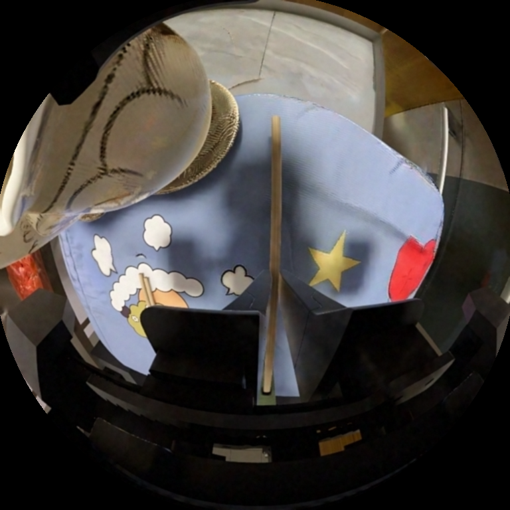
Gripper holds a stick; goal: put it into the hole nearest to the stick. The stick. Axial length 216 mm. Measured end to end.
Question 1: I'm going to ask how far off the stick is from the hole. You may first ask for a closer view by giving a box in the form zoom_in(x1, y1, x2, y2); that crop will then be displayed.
zoom_in(210, 340, 310, 440)
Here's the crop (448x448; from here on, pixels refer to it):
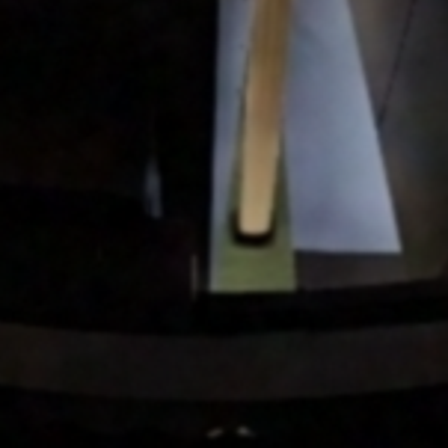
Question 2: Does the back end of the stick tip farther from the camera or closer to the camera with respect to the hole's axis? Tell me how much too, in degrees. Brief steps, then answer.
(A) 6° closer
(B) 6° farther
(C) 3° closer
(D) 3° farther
If it were straight, the stick would be seen about 24° from end-on
It's seen about 30° from end-on
Its back end leans 30 - 24 = 6° farther from the camera, so its leading end points closer to the camera
Answer: B
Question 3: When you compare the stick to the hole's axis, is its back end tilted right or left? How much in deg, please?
7° left
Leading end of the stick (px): (254, 223)
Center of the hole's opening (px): (252, 228)
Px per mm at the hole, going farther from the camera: 3.9
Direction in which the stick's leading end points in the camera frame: [0.00, 0.96, 0.29]
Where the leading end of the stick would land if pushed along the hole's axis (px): (253, 225)
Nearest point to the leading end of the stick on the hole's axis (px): (253, 225)
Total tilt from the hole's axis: 9°
